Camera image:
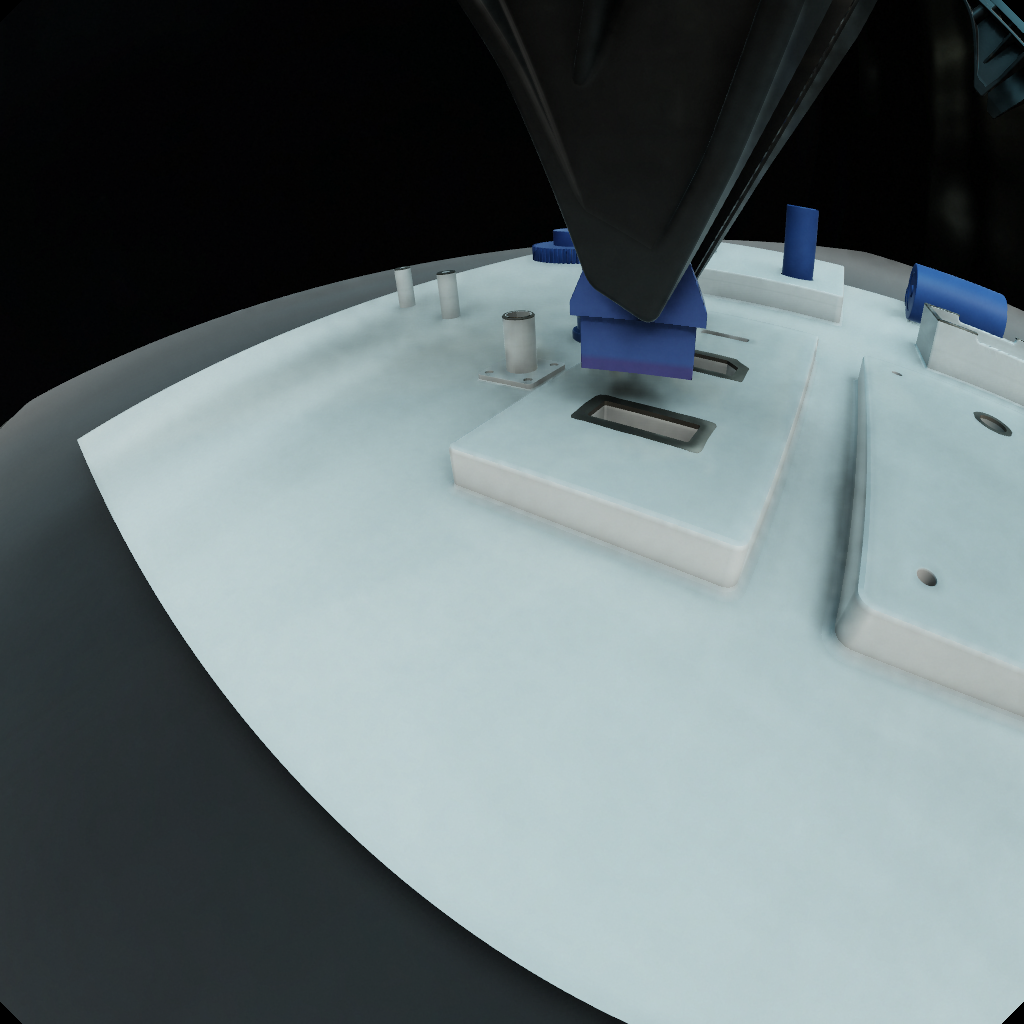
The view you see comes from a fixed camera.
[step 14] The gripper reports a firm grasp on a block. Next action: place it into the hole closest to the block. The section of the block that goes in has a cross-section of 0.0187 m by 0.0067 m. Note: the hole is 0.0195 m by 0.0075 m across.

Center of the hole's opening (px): (643, 419)
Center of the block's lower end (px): (637, 366)
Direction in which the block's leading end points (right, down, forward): [0.06, 0.78, 0.62]
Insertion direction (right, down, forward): [0.07, 0.79, 0.61]
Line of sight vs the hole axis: 64°
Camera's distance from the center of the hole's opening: 8.8 cm
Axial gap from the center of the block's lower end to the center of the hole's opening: 9.5 mm
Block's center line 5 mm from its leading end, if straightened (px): (638, 339)
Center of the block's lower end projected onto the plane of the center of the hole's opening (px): (635, 416)
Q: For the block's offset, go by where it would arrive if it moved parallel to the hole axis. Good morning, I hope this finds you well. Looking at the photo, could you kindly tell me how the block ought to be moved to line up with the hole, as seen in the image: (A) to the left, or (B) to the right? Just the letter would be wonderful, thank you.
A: B
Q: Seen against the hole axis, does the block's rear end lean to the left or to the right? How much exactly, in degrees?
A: Right, 1°
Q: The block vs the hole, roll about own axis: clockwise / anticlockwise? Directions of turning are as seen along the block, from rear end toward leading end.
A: Anticlockwise
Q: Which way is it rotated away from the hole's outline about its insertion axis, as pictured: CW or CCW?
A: CCW
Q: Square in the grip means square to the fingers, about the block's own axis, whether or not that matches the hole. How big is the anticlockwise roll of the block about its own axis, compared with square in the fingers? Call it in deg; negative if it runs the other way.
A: 19
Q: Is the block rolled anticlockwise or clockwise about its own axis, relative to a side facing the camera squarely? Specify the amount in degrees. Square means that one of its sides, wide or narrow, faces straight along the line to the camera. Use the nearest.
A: Clockwise, 3°
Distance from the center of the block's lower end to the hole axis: 2.0 mm
